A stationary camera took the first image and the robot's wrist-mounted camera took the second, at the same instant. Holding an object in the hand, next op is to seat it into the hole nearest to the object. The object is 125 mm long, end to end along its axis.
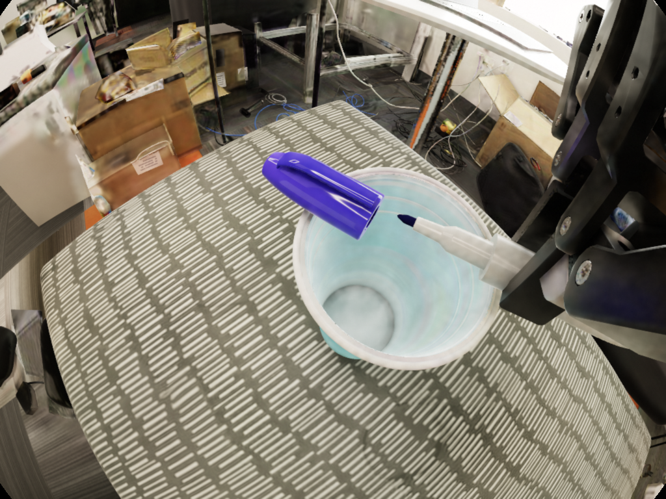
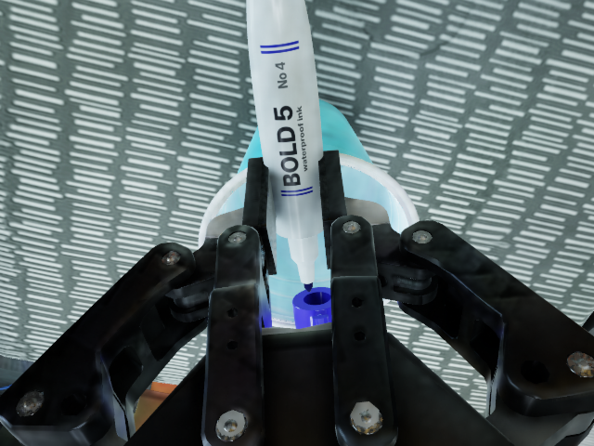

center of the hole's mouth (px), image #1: (371, 217)
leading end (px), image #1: (397, 215)
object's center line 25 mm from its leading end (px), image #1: (457, 241)
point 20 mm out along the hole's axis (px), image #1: (416, 242)
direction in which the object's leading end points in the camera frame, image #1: [-0.87, -0.40, 0.29]
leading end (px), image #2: (309, 291)
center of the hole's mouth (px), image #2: (317, 298)
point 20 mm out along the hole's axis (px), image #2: (313, 262)
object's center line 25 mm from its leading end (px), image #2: (304, 250)
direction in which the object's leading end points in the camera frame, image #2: [0.10, 0.74, 0.66]
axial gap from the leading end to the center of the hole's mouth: 8.3 mm
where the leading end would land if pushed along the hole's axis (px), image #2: (310, 306)
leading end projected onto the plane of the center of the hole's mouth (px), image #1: (378, 204)

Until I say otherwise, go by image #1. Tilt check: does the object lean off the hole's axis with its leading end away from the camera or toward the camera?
away

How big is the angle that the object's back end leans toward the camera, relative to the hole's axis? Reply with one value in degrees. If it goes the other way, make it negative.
8

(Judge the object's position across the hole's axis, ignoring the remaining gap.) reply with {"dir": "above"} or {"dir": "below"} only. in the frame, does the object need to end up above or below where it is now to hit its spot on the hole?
{"dir": "below"}

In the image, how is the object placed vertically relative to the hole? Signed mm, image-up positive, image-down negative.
+5.5 mm

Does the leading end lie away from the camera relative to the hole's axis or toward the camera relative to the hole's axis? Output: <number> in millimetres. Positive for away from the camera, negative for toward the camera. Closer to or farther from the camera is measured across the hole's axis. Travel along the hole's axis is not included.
-1.9

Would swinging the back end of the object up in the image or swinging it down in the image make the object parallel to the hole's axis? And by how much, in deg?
down, 7 deg
